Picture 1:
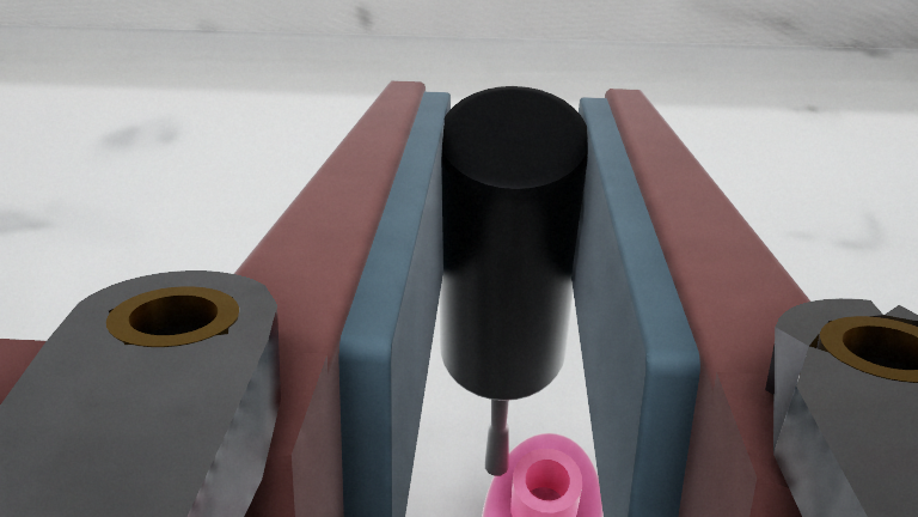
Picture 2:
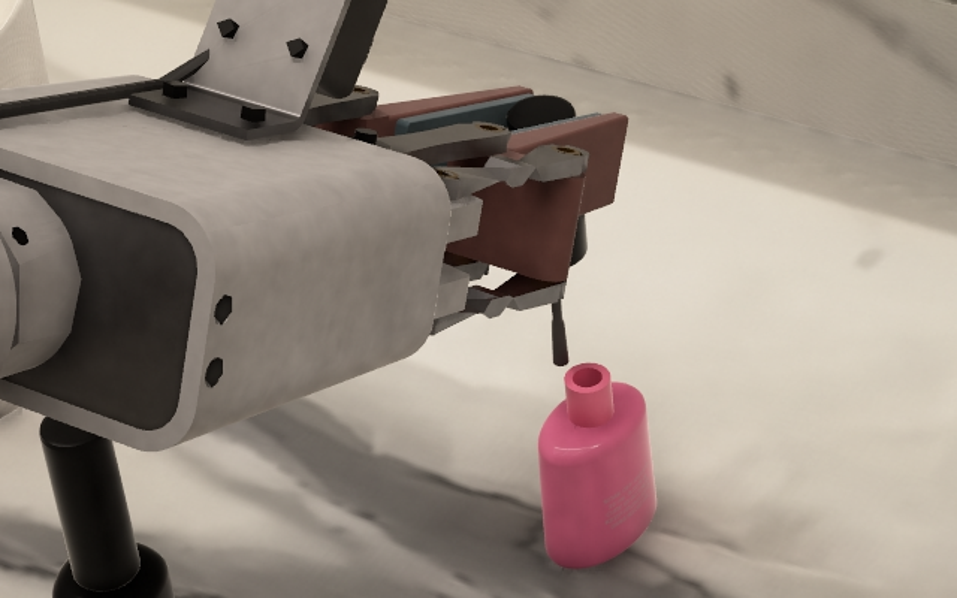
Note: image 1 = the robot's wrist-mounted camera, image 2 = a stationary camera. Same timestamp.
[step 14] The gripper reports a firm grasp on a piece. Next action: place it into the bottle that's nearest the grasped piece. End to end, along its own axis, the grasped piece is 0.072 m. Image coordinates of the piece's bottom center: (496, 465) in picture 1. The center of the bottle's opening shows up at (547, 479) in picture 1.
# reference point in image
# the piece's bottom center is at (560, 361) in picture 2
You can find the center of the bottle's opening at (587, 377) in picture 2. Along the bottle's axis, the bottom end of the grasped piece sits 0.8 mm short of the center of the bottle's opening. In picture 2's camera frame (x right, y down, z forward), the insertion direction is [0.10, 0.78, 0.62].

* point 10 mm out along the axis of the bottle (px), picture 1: (551, 450)
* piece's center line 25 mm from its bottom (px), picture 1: (501, 381)
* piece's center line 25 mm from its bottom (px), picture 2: (554, 278)
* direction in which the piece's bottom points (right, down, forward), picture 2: [0.08, 0.79, 0.61]
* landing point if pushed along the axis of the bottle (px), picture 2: (561, 363)
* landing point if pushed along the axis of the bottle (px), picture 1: (496, 467)
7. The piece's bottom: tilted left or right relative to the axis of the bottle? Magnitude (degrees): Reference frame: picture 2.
1° left
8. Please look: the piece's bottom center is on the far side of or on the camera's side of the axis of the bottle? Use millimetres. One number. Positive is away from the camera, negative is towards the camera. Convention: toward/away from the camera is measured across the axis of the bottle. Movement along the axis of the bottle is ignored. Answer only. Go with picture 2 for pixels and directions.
6.0
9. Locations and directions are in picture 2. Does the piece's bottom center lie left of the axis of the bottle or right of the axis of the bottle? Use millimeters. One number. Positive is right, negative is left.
-5.9
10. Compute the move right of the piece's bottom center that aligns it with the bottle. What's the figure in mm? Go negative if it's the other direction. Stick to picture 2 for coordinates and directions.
5.9
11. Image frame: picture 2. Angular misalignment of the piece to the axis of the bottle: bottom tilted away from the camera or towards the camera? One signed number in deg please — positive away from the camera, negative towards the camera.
-1
